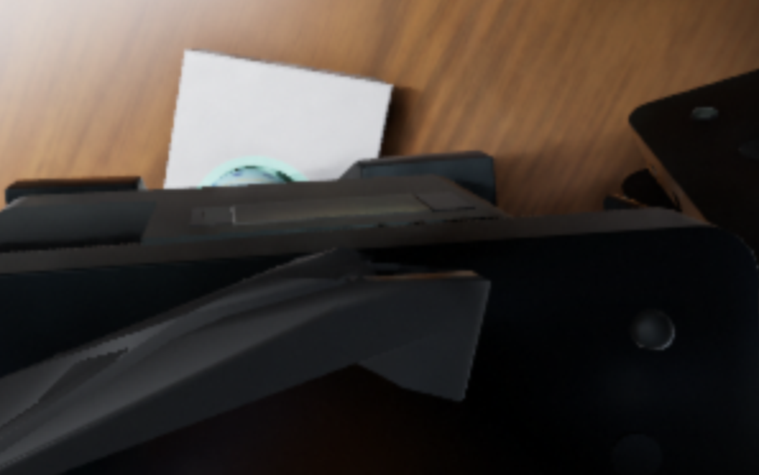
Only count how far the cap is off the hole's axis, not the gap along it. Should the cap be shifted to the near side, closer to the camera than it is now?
No
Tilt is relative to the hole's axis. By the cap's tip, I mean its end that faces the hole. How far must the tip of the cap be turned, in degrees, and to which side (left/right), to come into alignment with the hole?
6 degrees, right
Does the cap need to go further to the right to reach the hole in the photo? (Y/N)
Y
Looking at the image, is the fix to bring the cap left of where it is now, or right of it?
The fix is to bring it right.
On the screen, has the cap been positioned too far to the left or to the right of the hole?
It has been positioned too far to the left.
